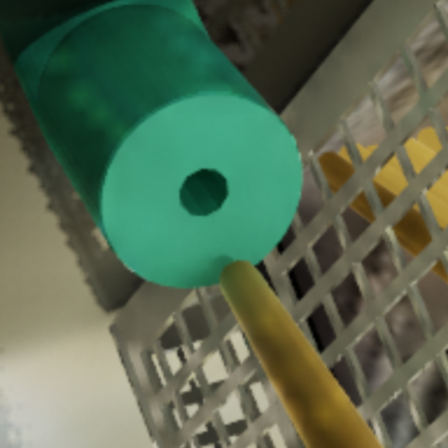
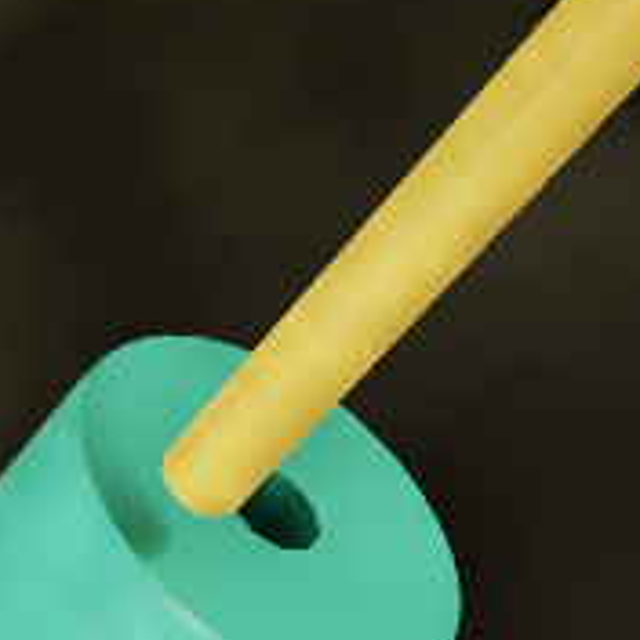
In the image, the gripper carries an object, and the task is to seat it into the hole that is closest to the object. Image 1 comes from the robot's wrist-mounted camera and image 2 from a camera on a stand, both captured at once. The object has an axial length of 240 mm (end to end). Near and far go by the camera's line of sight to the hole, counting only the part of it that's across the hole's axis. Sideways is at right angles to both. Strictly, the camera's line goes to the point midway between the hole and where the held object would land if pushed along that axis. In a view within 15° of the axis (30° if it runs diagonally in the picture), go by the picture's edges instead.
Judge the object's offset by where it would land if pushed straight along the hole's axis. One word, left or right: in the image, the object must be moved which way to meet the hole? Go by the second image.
right
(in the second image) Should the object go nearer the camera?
No
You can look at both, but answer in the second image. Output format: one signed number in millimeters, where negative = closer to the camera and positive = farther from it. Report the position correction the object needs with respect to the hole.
9.4
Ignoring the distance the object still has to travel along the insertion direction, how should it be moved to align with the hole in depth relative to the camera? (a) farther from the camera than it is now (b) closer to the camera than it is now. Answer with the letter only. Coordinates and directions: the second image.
a
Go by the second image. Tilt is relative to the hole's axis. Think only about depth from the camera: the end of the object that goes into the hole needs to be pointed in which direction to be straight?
Away from the camera
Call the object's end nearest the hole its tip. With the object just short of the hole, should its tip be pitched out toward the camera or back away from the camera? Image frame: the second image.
Back away from the camera
